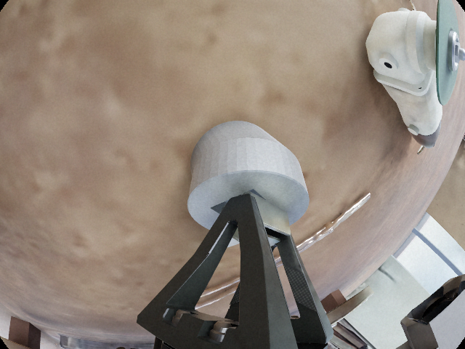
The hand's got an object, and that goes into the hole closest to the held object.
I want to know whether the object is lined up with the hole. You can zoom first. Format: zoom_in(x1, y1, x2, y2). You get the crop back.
zoom_in(170, 140, 320, 290)
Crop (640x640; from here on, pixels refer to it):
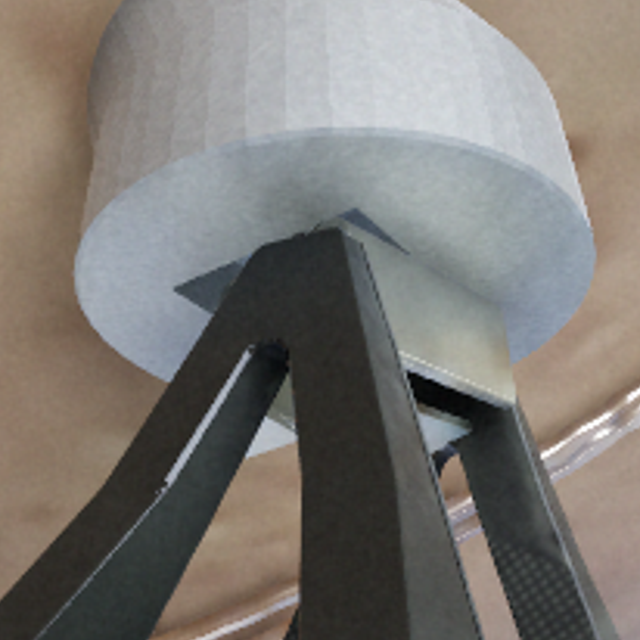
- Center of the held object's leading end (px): (361,291)
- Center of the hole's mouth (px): (336,308)
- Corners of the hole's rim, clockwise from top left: (170,288), (356,207), (487,322), (321,380)
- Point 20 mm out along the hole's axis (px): (341,433)
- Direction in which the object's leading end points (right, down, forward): [0.02, -0.76, 0.65]
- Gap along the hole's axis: 0.7 mm
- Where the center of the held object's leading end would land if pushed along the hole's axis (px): (361,287)
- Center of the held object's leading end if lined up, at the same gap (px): (336,312)
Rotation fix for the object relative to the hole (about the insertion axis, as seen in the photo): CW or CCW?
CW
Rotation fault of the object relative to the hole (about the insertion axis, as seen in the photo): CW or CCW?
CCW
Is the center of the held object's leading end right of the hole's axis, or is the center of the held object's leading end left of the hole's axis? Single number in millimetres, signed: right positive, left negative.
3.7
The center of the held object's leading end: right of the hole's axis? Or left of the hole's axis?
Right
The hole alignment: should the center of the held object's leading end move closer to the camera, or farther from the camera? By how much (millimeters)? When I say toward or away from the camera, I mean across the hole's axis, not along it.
Farther, 5.5 mm
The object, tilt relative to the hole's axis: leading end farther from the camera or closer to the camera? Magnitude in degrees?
Closer, 1°
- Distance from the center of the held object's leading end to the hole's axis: 6.7 mm
